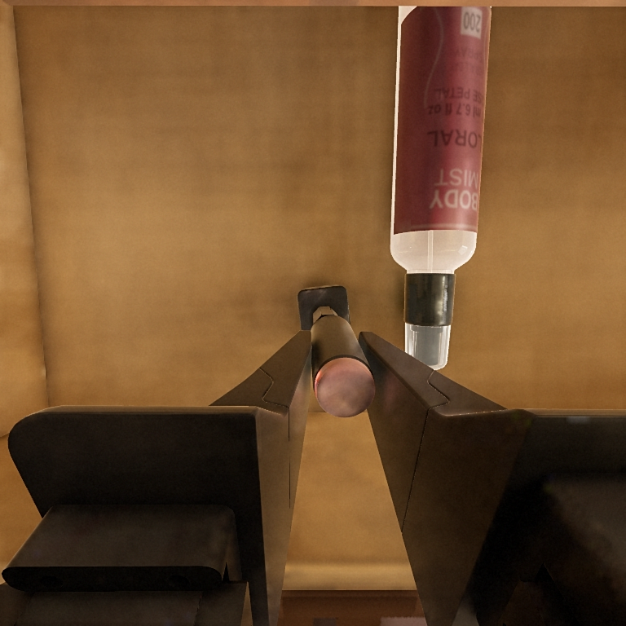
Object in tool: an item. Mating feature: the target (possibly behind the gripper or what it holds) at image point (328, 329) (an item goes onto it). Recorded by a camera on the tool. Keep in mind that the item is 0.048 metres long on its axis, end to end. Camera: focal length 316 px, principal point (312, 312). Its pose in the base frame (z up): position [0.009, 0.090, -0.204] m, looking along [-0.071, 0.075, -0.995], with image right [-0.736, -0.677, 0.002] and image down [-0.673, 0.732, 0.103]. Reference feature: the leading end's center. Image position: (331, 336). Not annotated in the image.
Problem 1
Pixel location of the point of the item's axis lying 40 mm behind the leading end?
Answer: (342, 379)
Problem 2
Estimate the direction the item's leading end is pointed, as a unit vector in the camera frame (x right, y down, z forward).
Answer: [-0.02, -0.22, 0.97]
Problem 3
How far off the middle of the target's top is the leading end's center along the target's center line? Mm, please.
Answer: Unclear from nearly end-on: about 3 to 17 mm. A look from the side would help.
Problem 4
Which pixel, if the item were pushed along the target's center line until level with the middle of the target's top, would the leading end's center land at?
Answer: (330, 334)
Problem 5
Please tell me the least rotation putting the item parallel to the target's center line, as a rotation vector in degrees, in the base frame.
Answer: [5, 5, 0]
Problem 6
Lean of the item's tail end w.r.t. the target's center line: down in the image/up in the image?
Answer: Down
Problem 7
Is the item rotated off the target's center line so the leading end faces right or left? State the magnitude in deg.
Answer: Left, 1 degree
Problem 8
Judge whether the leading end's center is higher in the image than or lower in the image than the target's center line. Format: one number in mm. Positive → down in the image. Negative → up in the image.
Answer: 2.1
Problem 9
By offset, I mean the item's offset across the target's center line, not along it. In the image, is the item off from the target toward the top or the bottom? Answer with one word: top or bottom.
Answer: bottom
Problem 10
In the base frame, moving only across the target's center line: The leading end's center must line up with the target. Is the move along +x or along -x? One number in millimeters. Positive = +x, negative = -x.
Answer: 2.2
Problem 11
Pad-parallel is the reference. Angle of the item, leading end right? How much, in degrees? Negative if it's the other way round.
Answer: 0
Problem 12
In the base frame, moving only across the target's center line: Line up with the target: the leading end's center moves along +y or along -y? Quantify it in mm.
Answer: -y, 0.8 mm
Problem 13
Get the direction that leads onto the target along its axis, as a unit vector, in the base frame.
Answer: [0.00, 0.00, -1.00]
